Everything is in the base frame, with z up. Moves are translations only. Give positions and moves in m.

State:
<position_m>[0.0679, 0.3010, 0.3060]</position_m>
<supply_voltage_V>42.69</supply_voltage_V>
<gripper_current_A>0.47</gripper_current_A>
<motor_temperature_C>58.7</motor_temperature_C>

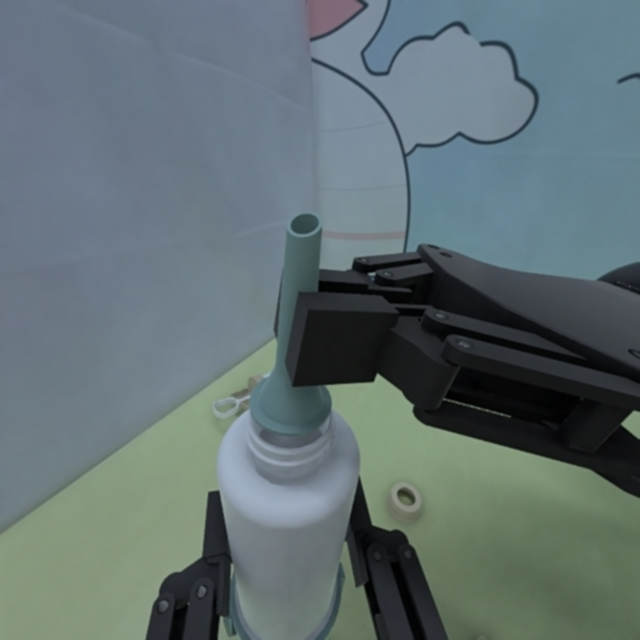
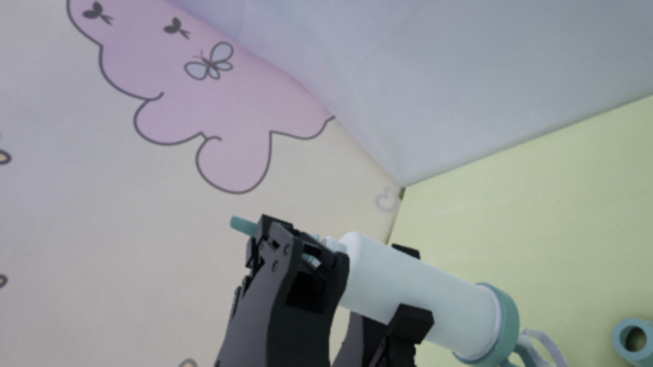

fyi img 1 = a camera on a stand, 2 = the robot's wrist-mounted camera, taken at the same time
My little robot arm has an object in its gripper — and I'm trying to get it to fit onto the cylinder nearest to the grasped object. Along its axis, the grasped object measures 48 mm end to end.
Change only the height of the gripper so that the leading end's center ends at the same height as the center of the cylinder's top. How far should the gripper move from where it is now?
[0.0000, 0.0000, -0.0047]
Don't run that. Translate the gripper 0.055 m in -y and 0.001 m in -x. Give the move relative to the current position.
[-0.0010, -0.0550, 0.0000]
